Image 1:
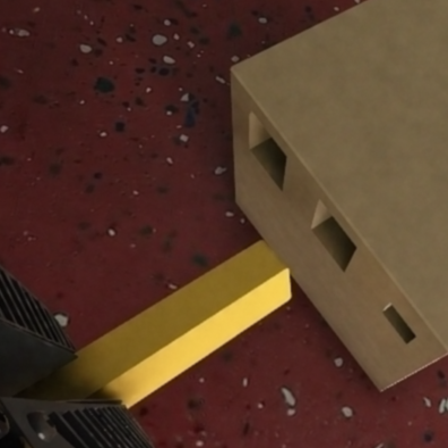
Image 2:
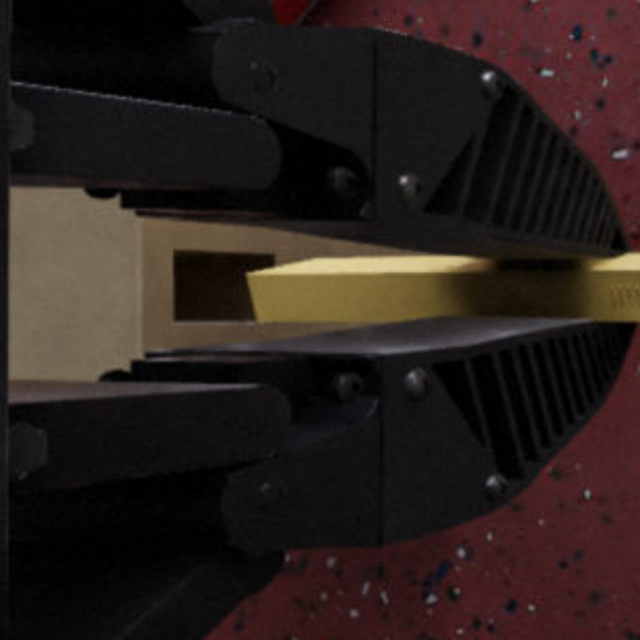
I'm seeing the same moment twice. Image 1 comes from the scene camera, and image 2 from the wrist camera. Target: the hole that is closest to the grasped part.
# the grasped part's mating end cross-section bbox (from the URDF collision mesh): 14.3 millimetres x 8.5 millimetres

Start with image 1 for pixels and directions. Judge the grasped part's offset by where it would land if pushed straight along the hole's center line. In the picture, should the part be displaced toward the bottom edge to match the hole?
Yes
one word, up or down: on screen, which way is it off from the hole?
up
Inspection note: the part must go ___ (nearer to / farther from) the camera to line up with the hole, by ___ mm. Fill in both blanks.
Farther from, 1.6 mm
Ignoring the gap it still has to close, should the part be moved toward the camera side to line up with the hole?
No
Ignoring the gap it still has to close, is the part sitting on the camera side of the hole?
Yes
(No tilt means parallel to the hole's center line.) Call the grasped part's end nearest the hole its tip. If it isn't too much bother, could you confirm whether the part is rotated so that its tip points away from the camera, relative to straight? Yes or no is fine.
Yes
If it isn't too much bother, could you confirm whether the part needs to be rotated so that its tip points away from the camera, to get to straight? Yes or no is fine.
No
